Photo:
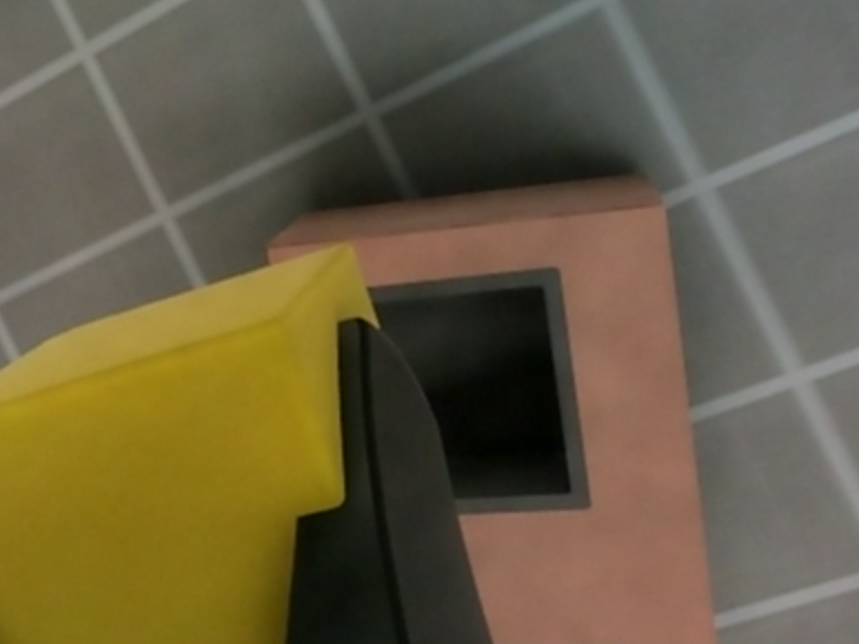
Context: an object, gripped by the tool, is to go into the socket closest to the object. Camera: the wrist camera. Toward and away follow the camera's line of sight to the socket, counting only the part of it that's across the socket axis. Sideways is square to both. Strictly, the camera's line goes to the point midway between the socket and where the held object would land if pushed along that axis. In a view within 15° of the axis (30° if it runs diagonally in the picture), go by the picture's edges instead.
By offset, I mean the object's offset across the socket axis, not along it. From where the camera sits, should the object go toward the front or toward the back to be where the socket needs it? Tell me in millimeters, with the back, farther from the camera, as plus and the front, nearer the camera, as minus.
+12.3 mm
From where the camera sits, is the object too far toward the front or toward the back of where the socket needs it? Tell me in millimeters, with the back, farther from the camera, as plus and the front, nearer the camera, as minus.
-12.3 mm
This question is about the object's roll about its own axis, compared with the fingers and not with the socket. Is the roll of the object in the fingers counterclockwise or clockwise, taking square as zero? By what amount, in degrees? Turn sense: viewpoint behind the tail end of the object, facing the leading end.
0°
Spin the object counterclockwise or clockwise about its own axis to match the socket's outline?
clockwise
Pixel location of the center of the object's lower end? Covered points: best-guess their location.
(249, 442)
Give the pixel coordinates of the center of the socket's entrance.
(446, 398)
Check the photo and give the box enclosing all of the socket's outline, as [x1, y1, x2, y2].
[327, 285, 571, 502]
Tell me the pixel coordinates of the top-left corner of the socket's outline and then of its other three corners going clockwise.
(327, 305), (544, 285), (571, 496), (356, 502)
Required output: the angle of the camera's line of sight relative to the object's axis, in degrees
24
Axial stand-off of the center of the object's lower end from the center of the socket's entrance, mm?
81.4 mm
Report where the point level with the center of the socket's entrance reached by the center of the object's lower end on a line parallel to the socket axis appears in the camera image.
(361, 283)
